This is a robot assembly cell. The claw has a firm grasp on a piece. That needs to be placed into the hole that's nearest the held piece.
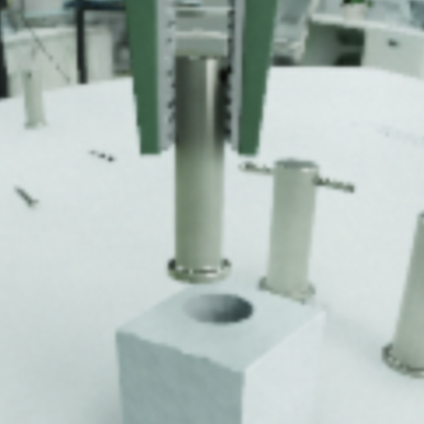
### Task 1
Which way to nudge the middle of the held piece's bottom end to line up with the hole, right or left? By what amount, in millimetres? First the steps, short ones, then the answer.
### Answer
Lower end at (198, 273), hole at (218, 308)
Gap along the axis ≈ 12.5 mm
Pushed straight in, it lands at (198, 310)
Its miss has a component of 19.9 px left
Scale that way ≈ 3.37 px/mm
Offset = 19.9 / 3.37 = 5.9 mm
Answer: 5.9 mm right
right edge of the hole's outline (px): (254, 309)
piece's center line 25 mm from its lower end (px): (199, 192)
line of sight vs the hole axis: 63°
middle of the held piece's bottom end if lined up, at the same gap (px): (219, 271)
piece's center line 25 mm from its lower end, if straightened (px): (199, 193)
